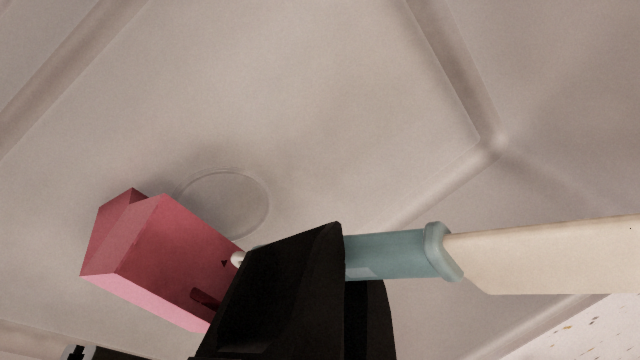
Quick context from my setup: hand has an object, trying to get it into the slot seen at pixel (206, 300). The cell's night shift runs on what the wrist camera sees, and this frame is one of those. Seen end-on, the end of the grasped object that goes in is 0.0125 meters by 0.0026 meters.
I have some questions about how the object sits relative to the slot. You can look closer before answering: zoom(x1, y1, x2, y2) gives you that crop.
zoom(120, 190, 290, 360)
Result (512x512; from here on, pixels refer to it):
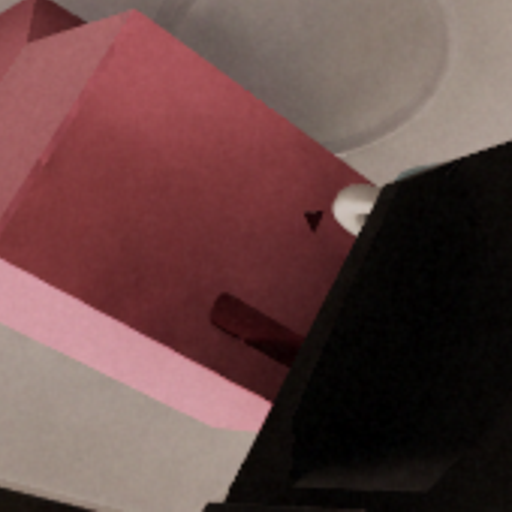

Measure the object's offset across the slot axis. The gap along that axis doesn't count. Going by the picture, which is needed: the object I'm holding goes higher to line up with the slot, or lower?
lower

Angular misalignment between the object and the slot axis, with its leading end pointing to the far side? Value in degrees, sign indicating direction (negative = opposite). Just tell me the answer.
1
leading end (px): (352, 223)

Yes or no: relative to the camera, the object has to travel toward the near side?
Yes

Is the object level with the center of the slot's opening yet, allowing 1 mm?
no

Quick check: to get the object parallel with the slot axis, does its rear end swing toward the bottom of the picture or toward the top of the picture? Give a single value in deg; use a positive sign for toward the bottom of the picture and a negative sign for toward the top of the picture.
-1
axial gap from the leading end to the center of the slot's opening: 4.2 mm
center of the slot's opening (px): (261, 332)
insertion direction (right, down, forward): [-0.78, 0.19, 0.59]
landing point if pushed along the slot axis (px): (328, 225)

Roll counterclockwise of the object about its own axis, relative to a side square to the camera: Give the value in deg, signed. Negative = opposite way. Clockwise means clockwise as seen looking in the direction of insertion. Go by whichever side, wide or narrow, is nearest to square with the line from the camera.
-31
